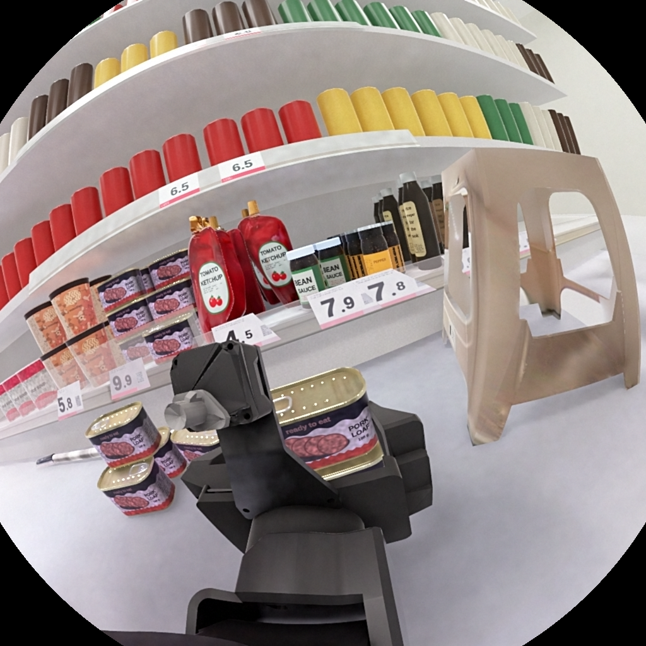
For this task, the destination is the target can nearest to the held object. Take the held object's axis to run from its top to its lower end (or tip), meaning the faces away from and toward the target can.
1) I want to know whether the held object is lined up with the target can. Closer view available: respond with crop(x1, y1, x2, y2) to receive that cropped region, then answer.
crop(220, 330, 420, 530)
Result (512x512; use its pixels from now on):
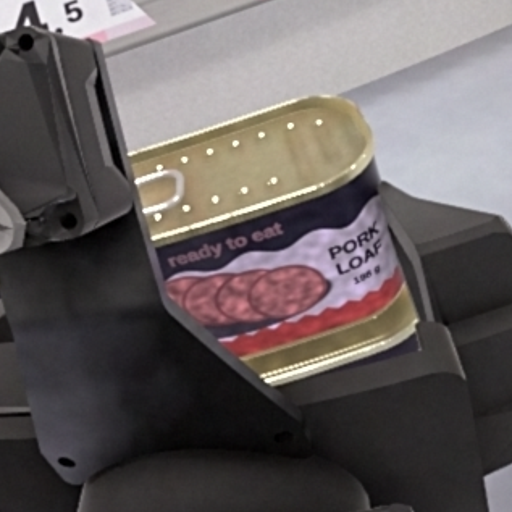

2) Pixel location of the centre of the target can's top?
(281, 313)

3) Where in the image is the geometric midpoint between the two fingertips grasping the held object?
(237, 236)

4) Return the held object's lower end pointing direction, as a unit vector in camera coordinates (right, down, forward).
[0.30, 0.92, 0.26]

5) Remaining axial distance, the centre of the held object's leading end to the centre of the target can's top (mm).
2 mm

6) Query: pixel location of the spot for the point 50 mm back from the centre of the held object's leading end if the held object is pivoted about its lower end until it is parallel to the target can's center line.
(223, 193)

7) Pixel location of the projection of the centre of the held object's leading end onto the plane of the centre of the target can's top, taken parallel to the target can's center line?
(269, 305)

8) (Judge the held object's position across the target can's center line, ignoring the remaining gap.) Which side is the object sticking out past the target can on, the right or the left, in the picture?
left

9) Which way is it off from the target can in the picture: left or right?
Left

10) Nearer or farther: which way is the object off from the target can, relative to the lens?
Farther

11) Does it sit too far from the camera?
Yes.

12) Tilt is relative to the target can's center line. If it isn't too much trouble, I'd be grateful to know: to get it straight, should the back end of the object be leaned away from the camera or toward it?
Toward
